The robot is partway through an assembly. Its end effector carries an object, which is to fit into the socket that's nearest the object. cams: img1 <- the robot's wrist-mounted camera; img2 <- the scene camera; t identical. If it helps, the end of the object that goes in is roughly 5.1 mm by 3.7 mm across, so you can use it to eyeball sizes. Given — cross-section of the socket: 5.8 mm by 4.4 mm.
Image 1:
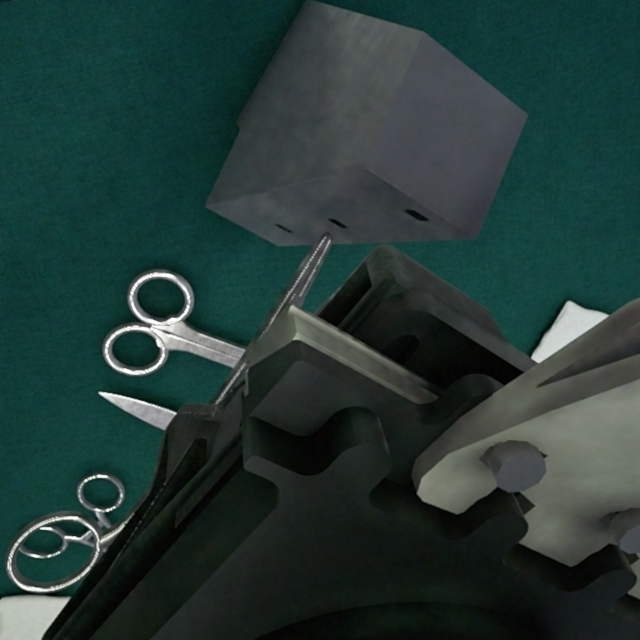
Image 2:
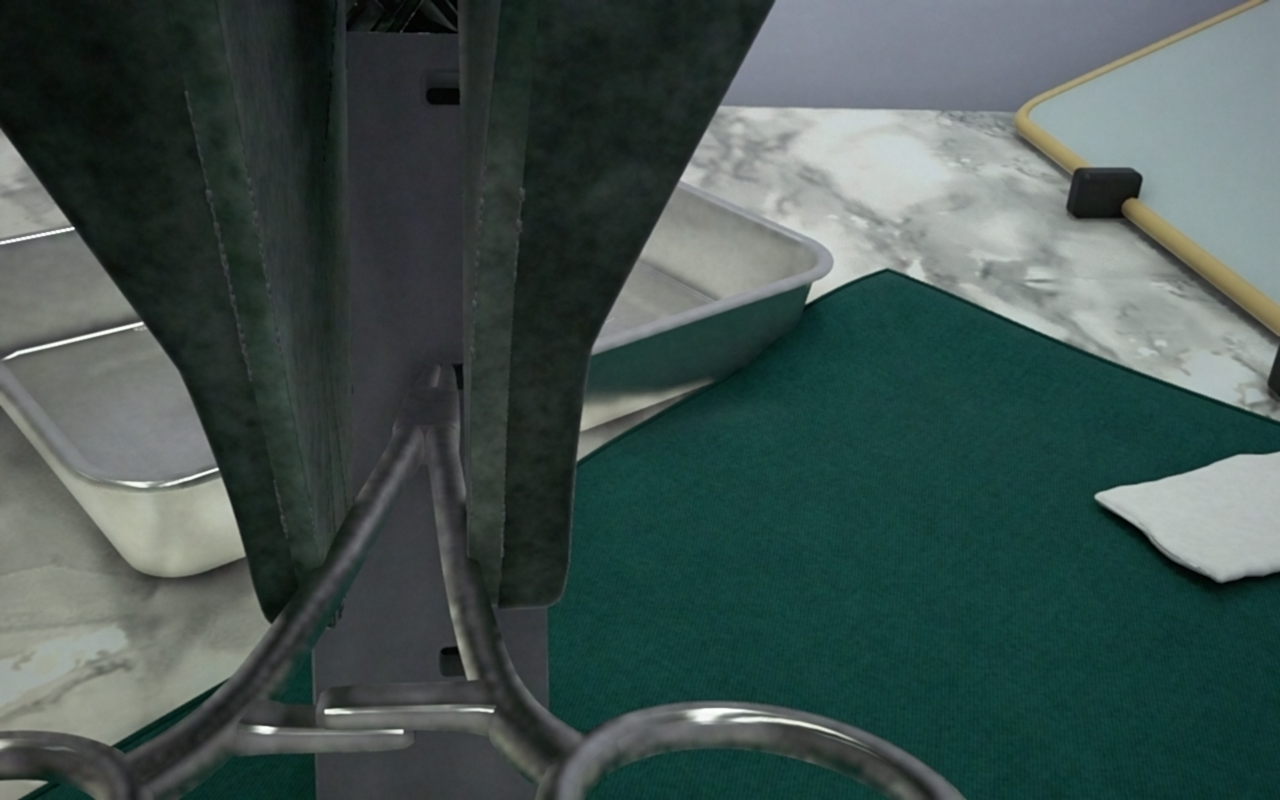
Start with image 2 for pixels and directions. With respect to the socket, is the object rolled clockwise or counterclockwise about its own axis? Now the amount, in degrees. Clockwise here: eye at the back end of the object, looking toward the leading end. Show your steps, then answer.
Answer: Across its leading end, its midline runs from [429, 370] to [453, 369]
Matched to the socket, that would run from [429, 370] to [453, 369]
So it's rolled about 0°
=> 0 deg

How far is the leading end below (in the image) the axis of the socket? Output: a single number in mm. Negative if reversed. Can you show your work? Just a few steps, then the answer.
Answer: Leading end at [441, 369], socket at [452, 379]
Gap along the axis ≈ 4.1 mm
Pushed straight in, it lands at [441, 368]
Its miss has a component of 10.6 px up in the image
Scale that way ≈ 7.1 px/mm
Offset = 10.6 / 7.1 = 1.5 mm
=> -1.5

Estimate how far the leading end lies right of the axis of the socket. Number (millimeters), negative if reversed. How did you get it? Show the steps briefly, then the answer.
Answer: Leading end at [441, 369], socket at [452, 379]
Gap along the axis ≈ 4.1 mm
Pushed straight in, it lands at [441, 368]
Its miss has a component of 11.7 px left
Scale that way ≈ 7.18 px/mm
Offset = 11.7 / 7.18 = 1.6 mm
=> -1.6

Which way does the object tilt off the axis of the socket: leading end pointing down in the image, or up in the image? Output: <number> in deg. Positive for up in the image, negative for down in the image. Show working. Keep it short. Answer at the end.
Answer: Leading end at [441, 369]
50 mm back along its center line: [416, 477]
If it were straight, that would be at [443, 390]
The difference has a component of 87.4 px down in the image
At about 9.98 px/mm, that's 87.4 / 9.98 = 8.8 mm
Its back end leans asin(8.8 / 50) = 10° that way, so its leading end points up in the image
=> 10

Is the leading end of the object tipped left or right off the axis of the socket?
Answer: Right

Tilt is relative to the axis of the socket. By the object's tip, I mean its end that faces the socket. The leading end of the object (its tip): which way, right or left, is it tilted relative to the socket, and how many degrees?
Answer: Right, 3°
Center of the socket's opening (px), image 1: [337, 223]
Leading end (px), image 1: [329, 233]
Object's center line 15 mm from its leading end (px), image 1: [302, 278]
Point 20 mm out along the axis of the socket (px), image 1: [310, 286]
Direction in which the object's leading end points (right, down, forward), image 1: [0.51, -0.86, -0.03]
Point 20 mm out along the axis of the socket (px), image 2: [455, 386]
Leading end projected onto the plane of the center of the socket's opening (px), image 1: [335, 220]
